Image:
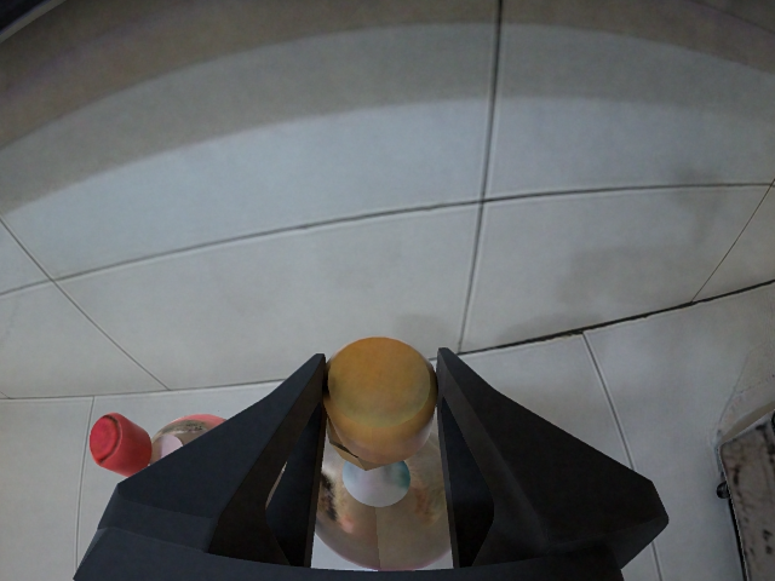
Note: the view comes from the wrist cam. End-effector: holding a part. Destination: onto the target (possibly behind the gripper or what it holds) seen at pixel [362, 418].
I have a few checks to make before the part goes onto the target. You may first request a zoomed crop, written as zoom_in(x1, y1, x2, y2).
zoom_in(270, 320, 500, 550)
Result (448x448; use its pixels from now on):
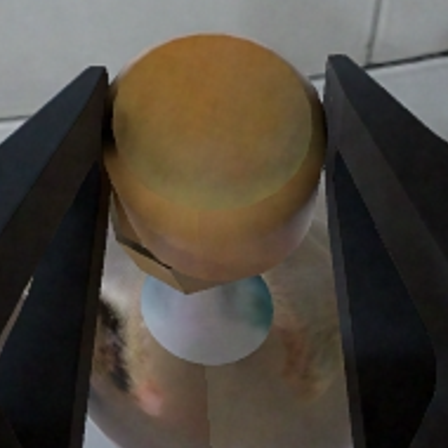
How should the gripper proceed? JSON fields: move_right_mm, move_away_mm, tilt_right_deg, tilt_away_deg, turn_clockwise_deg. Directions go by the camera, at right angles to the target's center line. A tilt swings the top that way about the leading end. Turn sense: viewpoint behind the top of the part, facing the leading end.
{"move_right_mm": -6.9, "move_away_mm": 3.1, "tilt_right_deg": -6, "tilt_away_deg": -1, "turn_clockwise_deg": 0}
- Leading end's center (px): (219, 189)
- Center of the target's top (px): (179, 192)
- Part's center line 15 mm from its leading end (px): (221, 156)
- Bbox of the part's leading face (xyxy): [123, 106, 316, 281]
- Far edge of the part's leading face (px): (190, 108)
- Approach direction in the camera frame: [0.07, 0.59, 0.80]
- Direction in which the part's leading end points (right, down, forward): [-0.03, 0.64, 0.77]
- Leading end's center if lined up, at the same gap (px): (176, 186)
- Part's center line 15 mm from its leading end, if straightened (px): (211, 160)
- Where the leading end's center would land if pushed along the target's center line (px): (221, 195)
